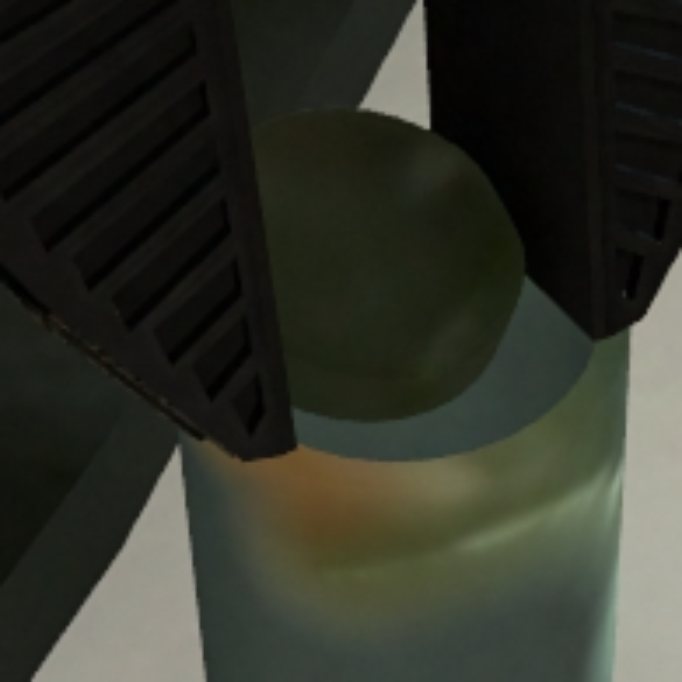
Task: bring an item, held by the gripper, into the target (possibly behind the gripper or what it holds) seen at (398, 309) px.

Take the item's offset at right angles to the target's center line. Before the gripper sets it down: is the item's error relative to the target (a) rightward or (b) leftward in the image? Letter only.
b
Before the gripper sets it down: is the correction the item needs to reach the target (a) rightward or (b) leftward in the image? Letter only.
a
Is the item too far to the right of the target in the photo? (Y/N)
N
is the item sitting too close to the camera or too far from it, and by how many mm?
too close to the camera, 4.1 mm
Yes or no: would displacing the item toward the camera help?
No
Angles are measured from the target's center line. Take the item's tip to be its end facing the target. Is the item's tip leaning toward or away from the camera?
It's leaning away from the camera.
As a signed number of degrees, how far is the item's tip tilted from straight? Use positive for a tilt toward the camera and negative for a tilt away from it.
-9°
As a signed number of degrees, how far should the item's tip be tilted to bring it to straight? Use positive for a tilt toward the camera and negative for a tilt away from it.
+9°
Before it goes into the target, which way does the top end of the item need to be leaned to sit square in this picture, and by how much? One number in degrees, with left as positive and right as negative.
14°
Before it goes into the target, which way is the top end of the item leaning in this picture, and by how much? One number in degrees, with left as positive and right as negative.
-14°
